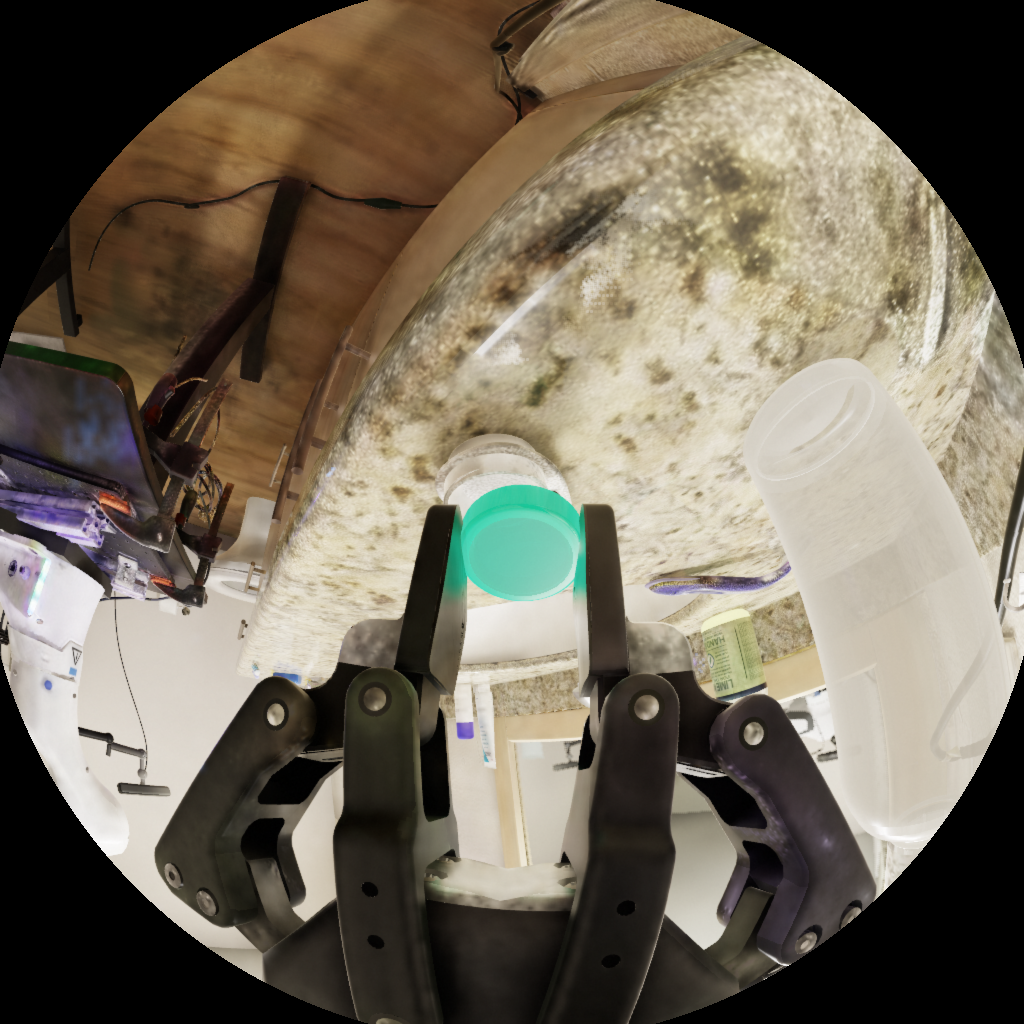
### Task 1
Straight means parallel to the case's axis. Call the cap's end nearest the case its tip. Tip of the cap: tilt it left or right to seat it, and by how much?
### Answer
Left by 8°

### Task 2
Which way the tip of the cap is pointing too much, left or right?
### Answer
It points too much to the right.

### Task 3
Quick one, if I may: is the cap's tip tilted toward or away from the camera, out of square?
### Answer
Away

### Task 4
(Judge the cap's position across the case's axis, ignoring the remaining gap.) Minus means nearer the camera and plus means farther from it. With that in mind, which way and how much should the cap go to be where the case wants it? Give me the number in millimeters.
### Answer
-1.1 mm

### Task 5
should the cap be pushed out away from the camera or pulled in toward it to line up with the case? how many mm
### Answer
pulled in toward the camera, 1.1 mm

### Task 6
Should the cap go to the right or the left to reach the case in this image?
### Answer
The left

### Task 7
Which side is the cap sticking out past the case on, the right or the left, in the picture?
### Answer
right

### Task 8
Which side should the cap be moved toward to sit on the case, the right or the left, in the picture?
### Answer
left
